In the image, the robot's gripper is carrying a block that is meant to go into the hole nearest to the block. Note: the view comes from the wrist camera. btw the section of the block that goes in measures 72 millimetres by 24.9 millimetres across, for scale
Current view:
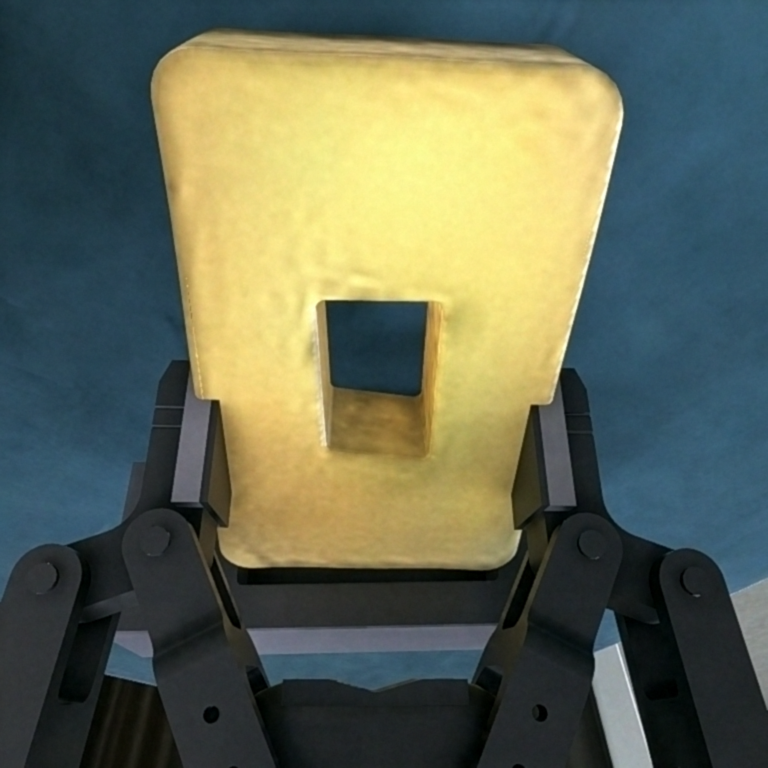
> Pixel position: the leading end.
(369, 533)

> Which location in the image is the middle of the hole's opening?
(368, 537)

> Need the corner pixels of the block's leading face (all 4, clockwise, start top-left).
(251, 498), (484, 500), (499, 572), (236, 571)

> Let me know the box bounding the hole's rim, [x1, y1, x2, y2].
[236, 493, 499, 585]

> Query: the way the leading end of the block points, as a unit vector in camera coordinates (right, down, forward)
[-0.04, 0.82, 0.57]

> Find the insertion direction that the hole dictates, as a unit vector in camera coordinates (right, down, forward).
[-0.04, 0.52, 0.85]

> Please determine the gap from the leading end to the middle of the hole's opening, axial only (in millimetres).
16 mm

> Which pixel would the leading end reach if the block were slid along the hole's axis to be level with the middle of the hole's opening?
(367, 552)

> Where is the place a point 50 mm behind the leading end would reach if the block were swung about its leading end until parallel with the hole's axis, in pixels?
(374, 452)

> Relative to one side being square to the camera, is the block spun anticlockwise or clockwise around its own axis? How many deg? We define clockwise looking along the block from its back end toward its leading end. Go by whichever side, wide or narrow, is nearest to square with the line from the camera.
Anticlockwise, 2 degrees

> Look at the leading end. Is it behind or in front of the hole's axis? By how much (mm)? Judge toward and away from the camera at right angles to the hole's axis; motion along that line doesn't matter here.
In front, 4 mm

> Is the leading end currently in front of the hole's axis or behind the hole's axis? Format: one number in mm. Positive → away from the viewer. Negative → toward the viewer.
-4

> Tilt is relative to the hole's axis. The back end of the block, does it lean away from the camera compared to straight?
Yes

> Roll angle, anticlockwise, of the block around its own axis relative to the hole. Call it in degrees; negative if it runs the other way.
-1
